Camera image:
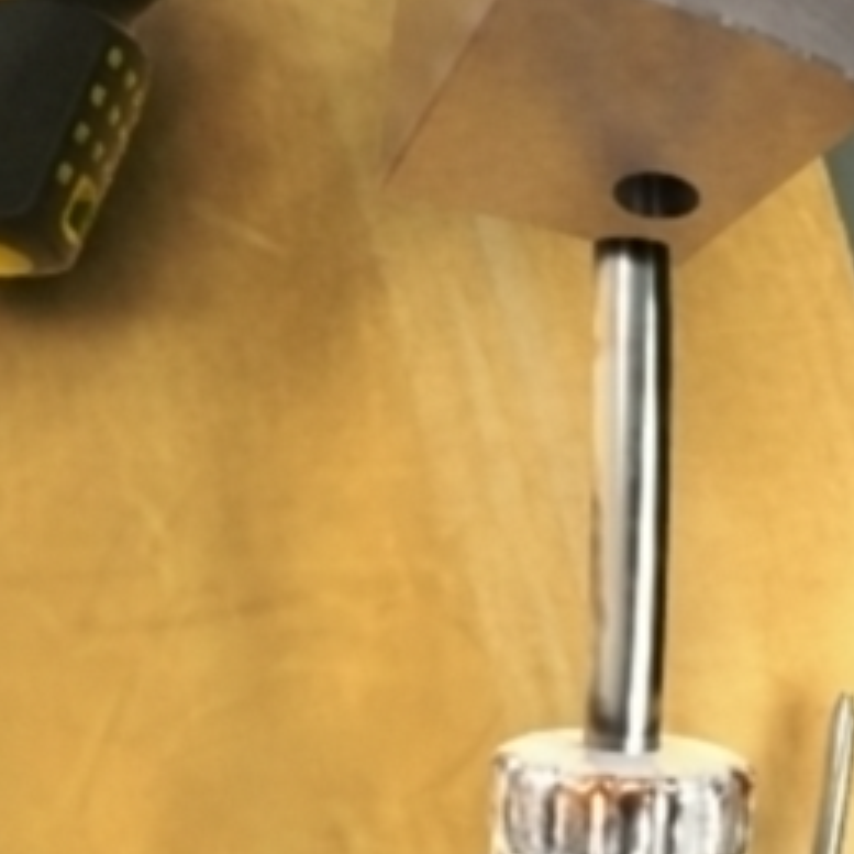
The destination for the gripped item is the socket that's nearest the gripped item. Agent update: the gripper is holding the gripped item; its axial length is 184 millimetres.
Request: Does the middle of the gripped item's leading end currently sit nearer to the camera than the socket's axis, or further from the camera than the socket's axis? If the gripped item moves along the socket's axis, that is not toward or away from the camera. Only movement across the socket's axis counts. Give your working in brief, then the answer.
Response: Leading end at [631, 245], socket at [656, 196]
Gap along the axis ≈ 5.6 mm
Pushed straight in, it lands at [631, 205]
Its miss has a component of 9.7 px further from the camera
Scale that way ≈ 5.03 px/mm
Offset = 9.7 / 5.03 = 1.9 mm
Answer: further
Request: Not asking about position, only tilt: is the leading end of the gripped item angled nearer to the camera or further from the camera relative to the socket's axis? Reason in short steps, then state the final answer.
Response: If it were straight, the gripped item would be seen about 57° from end-on
It's seen about 75° from end-on
Its rear end leans 75 - 57 = 18° further from the camera, so its leading end points nearer to the camera
Answer: nearer
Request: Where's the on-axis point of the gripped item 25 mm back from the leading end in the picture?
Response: [629, 465]
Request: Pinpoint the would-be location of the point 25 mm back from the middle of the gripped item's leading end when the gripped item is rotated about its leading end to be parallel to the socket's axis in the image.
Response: [630, 447]
